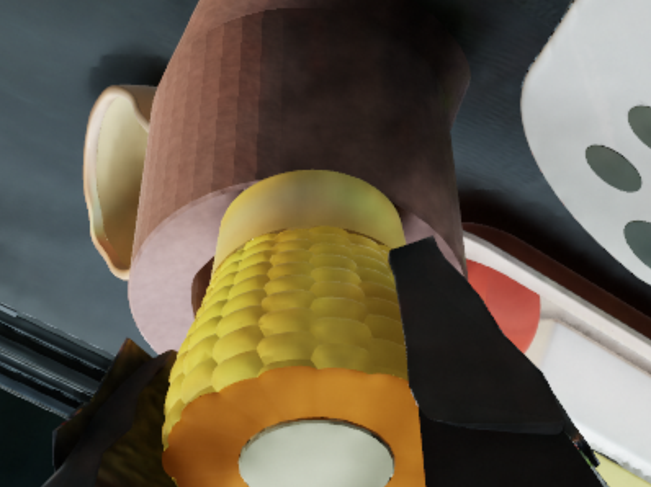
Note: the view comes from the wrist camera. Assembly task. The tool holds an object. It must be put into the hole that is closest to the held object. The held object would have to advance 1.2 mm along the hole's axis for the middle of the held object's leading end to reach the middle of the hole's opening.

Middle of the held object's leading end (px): [310, 233]
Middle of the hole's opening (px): [296, 304]
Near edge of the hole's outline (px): [296, 227]
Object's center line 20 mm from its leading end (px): [313, 341]
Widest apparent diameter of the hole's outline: 215 px
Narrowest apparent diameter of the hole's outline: 141 px
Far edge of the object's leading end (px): [309, 294]
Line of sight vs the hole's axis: 48.5 degrees
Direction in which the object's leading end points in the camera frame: [0.05, -0.70, 0.71]
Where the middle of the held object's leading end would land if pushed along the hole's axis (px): [310, 227]
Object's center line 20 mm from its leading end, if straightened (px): [310, 341]

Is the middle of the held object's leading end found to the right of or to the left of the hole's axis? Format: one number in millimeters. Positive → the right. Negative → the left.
2.0

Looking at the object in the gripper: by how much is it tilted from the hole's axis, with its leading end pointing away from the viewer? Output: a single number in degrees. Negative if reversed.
-0.4

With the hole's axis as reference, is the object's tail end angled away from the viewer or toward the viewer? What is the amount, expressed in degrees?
0.4 degrees away

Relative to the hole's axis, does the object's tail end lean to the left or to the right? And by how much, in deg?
1.0 degrees right

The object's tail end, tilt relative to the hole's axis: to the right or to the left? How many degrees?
1.0 degrees right

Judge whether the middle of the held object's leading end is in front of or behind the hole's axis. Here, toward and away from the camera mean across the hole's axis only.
In front
